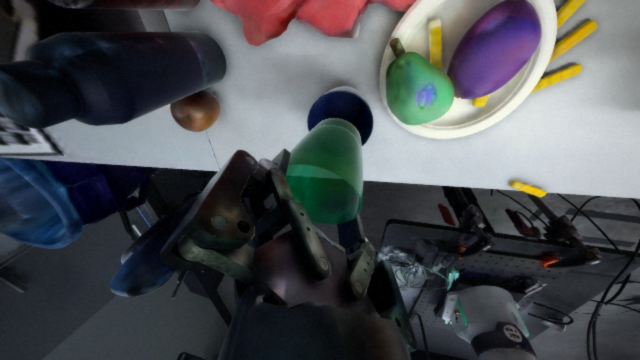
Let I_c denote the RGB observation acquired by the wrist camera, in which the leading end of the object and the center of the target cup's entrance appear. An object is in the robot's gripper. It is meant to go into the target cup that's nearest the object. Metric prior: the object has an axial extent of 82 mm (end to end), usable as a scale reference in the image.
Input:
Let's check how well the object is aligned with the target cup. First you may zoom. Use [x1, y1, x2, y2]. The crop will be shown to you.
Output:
[270, 70, 450, 250]
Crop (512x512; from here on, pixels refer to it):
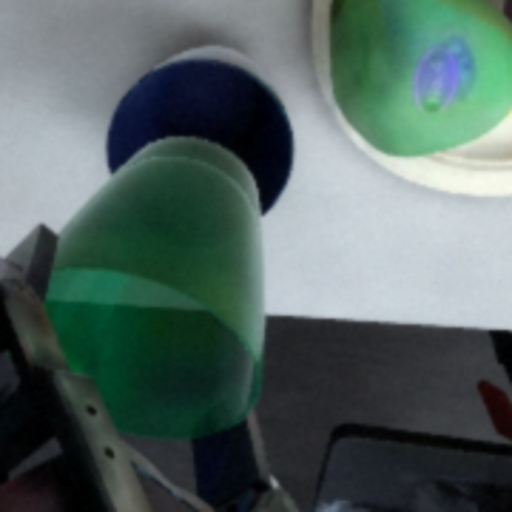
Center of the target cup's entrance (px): (198, 156)
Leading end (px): (190, 194)
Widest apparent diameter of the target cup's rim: 180 px
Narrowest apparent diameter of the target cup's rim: 173 px
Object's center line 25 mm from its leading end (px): (174, 239)
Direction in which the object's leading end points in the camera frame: [0.26, -0.73, 0.63]
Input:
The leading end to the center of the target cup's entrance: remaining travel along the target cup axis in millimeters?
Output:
Hard to tell from this far: roughly 20 to 48 mm. A closer look would settle it.
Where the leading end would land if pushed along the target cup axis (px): (200, 156)
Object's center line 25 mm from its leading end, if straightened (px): (182, 226)
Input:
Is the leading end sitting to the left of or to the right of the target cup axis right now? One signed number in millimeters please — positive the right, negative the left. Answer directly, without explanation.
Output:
0.8
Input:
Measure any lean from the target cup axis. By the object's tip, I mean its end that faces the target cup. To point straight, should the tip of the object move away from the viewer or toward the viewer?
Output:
away
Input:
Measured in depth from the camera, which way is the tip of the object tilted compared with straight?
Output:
Toward the camera
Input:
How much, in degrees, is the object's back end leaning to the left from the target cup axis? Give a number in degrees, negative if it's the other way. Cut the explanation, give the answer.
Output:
3
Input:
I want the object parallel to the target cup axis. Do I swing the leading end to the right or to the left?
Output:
Left
